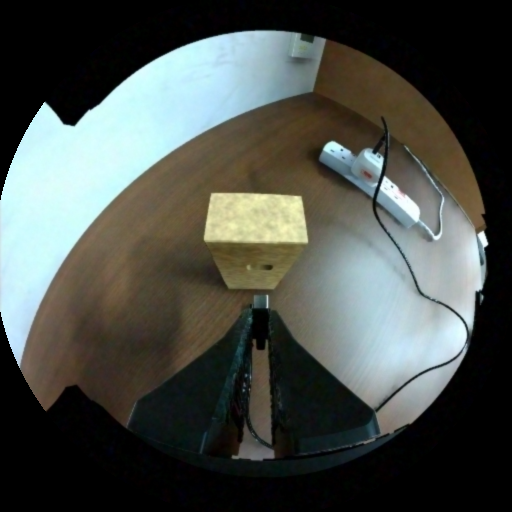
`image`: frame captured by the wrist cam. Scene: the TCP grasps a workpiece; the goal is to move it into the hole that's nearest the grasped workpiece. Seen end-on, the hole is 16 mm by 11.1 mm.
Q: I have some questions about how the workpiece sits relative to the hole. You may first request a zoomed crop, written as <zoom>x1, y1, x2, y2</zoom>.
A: <zoom>170, 210, 330, 370</zoom>
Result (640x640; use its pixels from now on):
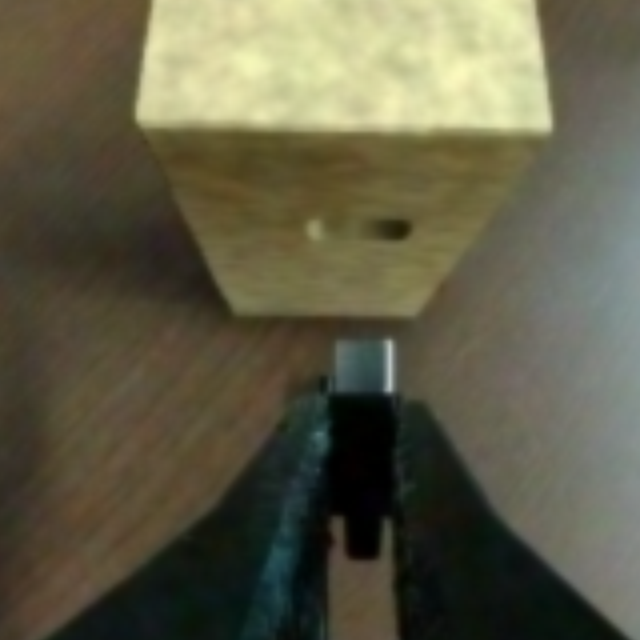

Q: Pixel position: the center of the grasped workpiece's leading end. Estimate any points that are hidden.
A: [364, 340]

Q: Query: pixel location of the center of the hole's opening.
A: [359, 230]

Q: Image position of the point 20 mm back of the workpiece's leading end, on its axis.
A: [363, 479]

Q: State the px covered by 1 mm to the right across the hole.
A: 6.5

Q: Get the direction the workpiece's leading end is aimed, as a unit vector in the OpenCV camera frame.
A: [0.01, -0.96, 0.27]

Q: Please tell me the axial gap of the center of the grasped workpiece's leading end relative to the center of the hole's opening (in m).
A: 0.018

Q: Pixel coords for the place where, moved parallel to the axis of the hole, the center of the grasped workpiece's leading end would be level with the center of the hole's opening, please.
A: [363, 223]

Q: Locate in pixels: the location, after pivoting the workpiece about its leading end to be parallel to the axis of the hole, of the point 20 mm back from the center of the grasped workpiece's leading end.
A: [364, 481]

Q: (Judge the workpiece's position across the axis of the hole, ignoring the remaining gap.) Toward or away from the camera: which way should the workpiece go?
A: Away from the camera

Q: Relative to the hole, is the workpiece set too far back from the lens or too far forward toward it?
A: Too far forward toward the lens, 3 mm.

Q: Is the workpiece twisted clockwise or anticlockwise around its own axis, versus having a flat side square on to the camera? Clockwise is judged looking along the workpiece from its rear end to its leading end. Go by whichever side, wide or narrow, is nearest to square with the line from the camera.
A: Anticlockwise

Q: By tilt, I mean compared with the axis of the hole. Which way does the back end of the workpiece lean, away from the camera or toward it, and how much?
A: Away from the camera, 6 degrees.

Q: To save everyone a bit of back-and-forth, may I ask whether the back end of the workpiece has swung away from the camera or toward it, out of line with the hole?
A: Away
